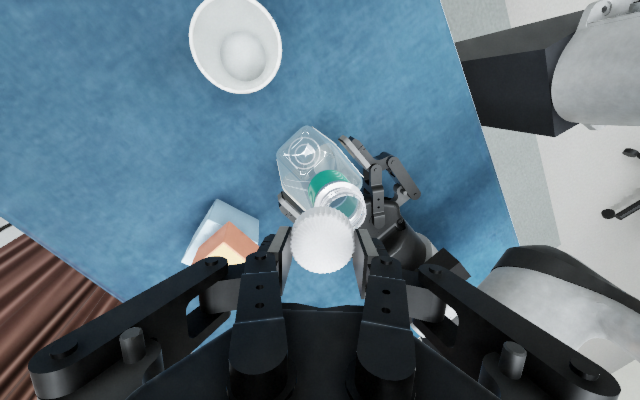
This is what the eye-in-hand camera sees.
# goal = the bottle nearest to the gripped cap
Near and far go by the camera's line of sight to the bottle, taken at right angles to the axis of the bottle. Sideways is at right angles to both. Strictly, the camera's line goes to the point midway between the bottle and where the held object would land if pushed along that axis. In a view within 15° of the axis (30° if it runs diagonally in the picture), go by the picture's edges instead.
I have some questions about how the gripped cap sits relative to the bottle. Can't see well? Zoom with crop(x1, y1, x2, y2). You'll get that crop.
crop(220, 130, 410, 320)
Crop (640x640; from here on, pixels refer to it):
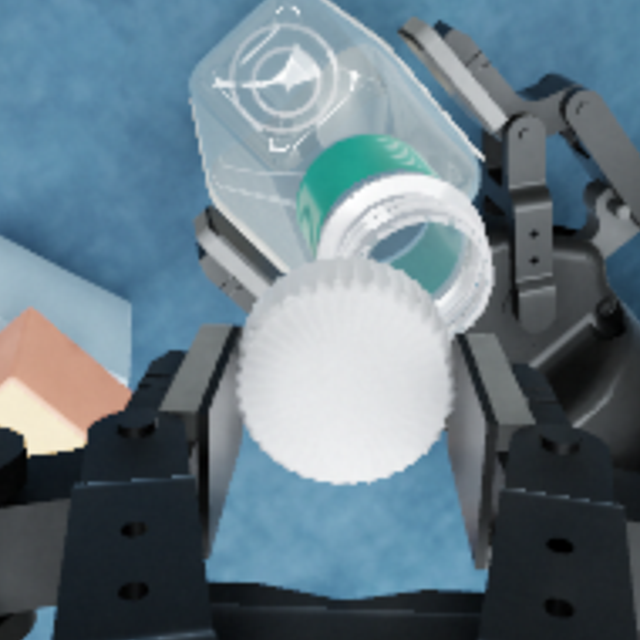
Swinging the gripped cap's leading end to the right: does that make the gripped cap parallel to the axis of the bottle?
No
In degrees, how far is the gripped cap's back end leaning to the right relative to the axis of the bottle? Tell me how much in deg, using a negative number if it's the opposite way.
-8
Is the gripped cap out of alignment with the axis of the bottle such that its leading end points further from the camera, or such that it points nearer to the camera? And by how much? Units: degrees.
Further, 11°
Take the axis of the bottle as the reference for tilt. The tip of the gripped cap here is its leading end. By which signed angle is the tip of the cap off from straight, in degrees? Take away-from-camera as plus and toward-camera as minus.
+11°
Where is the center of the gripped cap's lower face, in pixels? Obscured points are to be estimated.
(345, 354)
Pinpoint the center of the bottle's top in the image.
(421, 285)
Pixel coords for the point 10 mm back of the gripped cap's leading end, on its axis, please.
(345, 378)
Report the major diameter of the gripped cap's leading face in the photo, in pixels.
209 px
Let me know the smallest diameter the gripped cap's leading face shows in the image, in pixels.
193 px
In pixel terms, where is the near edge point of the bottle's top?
(390, 224)
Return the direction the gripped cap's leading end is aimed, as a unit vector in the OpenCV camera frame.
[0.02, -0.27, 0.96]
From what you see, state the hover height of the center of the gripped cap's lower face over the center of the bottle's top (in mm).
22.3 mm
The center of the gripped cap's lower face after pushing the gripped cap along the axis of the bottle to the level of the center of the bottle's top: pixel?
(322, 299)
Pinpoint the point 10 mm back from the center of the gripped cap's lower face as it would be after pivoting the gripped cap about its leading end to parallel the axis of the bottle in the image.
(357, 383)
